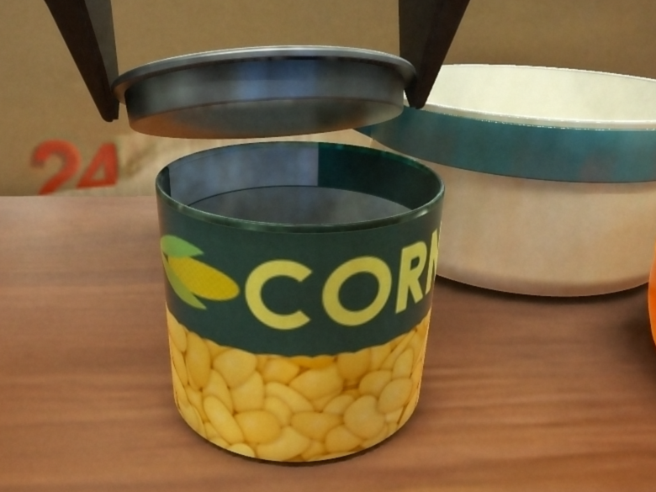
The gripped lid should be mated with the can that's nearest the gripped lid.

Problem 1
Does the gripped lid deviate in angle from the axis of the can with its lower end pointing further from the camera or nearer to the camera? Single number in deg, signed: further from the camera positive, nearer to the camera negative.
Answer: -19
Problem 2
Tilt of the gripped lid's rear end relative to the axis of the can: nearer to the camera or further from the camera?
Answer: Further
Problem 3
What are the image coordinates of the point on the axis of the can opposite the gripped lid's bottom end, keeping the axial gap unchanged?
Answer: [301, 128]
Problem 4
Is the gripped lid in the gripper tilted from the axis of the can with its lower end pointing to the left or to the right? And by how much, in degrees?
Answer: Right, 4°
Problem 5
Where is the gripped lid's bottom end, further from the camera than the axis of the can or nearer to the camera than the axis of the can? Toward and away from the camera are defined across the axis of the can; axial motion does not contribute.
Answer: Further
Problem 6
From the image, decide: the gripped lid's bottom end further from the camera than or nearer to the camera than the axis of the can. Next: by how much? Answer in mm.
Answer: Further, 5.2 mm
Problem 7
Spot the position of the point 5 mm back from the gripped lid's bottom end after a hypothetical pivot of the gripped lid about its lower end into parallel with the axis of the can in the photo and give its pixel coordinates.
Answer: [268, 99]
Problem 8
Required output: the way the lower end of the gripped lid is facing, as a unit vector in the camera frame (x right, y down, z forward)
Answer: [0.07, 0.99, 0.13]
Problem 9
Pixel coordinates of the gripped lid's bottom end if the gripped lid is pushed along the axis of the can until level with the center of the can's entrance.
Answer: [269, 168]
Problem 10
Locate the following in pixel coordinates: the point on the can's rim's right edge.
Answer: [439, 177]
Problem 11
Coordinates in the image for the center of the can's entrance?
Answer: [301, 175]
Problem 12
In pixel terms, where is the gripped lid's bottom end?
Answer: [268, 122]
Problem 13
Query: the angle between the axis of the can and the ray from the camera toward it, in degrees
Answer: 74°
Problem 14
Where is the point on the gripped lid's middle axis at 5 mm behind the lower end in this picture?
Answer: [267, 99]
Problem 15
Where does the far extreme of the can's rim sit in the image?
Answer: [298, 142]
